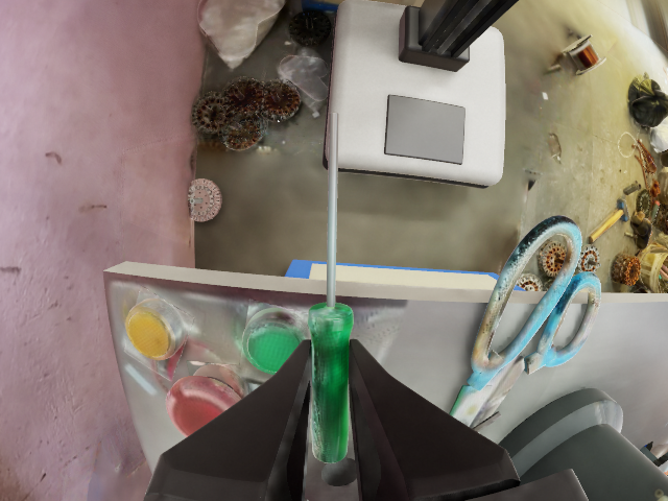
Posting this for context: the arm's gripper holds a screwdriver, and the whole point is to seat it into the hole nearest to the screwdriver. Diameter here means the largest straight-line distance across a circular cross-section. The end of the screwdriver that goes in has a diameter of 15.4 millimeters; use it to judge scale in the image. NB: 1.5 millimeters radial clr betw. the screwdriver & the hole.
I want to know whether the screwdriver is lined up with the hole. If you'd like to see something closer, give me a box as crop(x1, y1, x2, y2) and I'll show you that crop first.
crop(230, 341, 390, 501)
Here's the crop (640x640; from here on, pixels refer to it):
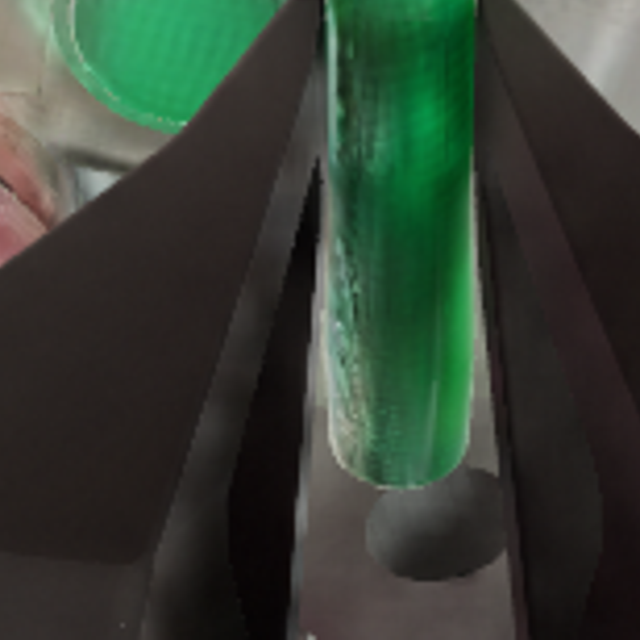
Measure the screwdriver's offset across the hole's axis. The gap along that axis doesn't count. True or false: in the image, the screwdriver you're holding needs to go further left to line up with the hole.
False
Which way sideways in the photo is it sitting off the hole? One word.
left
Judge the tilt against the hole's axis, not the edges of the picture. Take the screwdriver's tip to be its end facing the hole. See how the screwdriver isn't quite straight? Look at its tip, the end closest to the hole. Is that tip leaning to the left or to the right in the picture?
Left
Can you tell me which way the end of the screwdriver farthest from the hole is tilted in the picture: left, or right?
Right
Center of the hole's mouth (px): (442,521)
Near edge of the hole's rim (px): (463,577)
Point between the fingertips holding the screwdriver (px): (400,44)
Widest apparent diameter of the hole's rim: 157 px
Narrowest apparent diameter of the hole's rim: 112 px
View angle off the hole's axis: 40 degrees
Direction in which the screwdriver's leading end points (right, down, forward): [-0.01, 0.98, 0.19]
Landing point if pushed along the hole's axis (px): (422,523)
